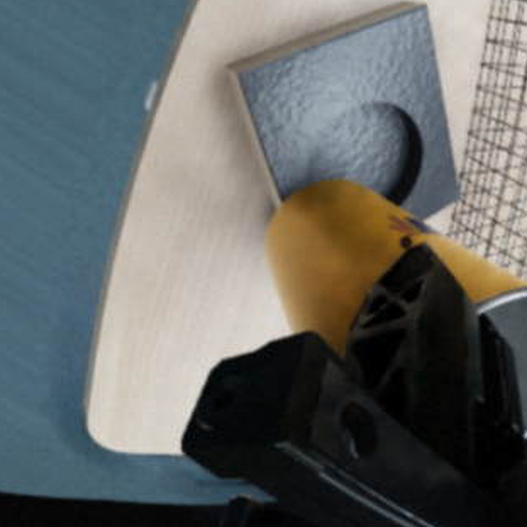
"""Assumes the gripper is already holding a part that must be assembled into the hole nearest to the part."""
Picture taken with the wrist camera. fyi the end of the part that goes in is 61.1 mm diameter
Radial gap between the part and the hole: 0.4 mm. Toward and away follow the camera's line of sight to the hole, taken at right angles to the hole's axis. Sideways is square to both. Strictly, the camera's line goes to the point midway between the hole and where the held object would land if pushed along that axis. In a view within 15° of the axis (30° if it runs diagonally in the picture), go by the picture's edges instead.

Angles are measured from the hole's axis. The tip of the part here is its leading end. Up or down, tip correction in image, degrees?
Down 3°

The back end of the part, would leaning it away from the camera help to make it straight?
Yes

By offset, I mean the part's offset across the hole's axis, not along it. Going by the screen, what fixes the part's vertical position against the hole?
Bring it higher

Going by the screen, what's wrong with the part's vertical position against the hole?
It's low

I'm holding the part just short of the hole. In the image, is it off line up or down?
down
